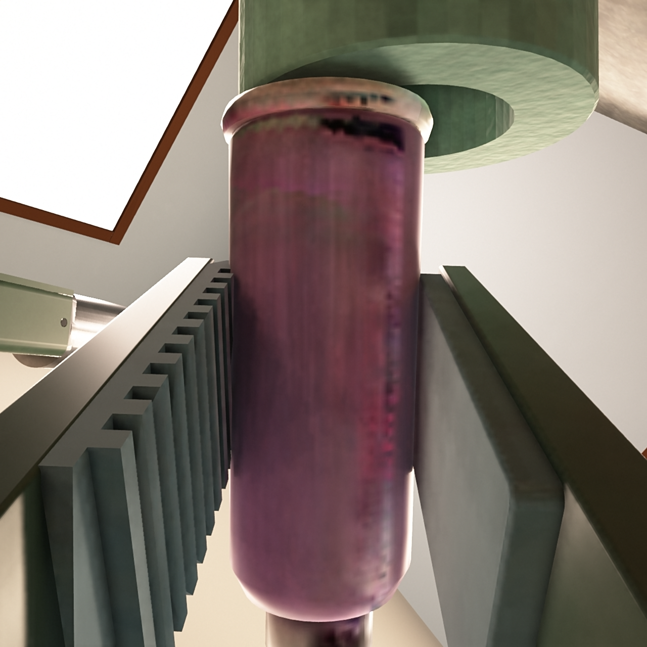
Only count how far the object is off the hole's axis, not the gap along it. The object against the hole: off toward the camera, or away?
toward the camera
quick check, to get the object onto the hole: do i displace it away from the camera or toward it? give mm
away from the camera, 8.4 mm
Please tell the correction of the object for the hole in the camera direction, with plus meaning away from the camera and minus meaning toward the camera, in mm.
+8.4 mm
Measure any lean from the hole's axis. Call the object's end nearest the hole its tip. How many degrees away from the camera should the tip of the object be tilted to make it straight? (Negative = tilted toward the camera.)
3°
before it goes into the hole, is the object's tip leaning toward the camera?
yes
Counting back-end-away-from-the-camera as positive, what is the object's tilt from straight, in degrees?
3 degrees
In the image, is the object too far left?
Yes
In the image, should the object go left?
No
